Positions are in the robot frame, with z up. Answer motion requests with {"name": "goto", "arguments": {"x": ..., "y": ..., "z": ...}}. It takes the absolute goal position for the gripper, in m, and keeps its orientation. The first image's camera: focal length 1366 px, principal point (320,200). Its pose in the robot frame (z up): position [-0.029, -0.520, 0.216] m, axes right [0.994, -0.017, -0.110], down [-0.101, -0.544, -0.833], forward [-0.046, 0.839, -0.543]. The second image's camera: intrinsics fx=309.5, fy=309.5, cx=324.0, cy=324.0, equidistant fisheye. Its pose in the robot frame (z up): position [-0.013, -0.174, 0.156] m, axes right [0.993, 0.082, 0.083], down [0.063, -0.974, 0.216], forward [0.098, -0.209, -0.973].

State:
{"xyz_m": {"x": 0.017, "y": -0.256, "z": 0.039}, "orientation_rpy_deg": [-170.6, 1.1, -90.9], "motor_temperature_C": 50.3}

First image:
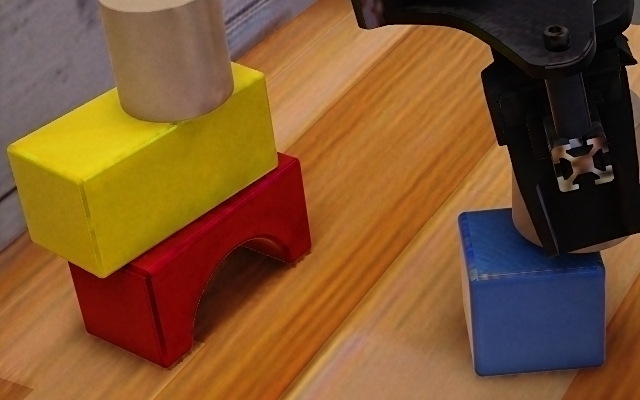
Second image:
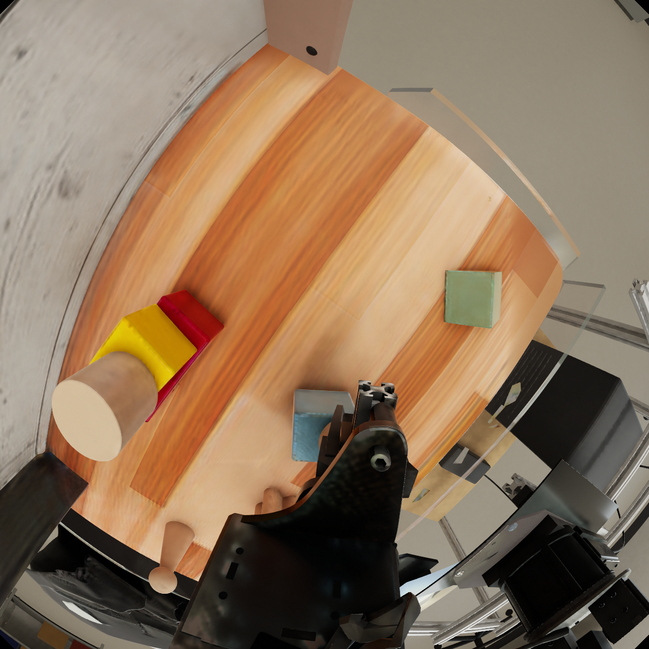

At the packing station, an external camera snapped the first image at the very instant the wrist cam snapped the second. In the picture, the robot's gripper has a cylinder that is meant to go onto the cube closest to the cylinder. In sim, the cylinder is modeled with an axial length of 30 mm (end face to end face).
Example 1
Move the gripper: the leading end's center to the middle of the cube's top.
{"name": "goto", "arguments": {"x": 0.006, "y": -0.258, "z": 0.036}}
